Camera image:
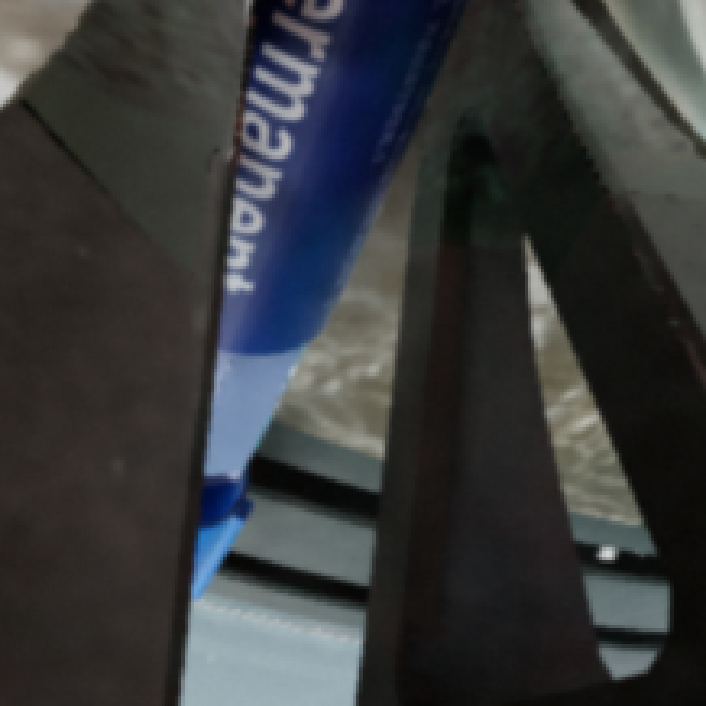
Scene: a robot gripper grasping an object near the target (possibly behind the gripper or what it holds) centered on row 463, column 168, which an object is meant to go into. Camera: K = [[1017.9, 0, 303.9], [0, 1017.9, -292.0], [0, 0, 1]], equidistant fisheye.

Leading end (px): (182, 426)
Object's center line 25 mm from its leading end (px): (232, 297)
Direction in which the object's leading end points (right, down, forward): [-0.27, 0.93, 0.24]
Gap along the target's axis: 12.1 mm
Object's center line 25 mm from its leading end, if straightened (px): (238, 295)
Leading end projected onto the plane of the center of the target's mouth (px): (160, 476)
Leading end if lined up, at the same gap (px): (190, 413)

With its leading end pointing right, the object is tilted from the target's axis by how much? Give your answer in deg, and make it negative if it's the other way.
1

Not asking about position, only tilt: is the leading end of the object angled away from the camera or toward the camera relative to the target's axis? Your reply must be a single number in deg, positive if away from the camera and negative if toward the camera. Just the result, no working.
1

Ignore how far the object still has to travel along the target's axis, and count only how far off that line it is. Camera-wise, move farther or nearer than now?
Farther

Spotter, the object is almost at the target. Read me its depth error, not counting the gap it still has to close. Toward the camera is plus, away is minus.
+2.4 mm
